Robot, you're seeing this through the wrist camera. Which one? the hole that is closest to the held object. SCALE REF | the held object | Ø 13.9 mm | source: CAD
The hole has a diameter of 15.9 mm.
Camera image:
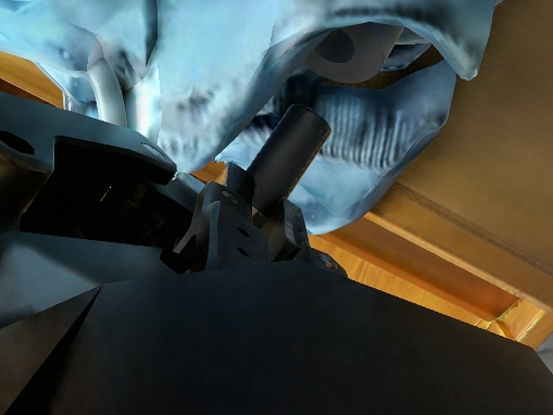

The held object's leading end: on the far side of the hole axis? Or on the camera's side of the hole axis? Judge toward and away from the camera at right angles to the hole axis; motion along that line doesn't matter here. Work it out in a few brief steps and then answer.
Leading end at [312, 117], hole at [331, 43]
Gap along the axis ≈ 28.4 mm
Pushed straight in, it lands at [353, 50]
Its miss has a component of 5.5 px towards the camera
Scale that way ≈ 2.15 px/mm
Offset = 5.5 / 2.15 = 2.6 mm
Final answer: Camera's side

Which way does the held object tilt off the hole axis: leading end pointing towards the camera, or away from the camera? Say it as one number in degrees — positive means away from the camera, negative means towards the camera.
-15

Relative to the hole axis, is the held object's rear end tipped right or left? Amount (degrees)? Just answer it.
Left, 2°
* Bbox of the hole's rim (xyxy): [307, 23, 355, 62]
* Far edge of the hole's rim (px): [322, 57]
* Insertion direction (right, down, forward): [0.49, -0.74, 0.46]
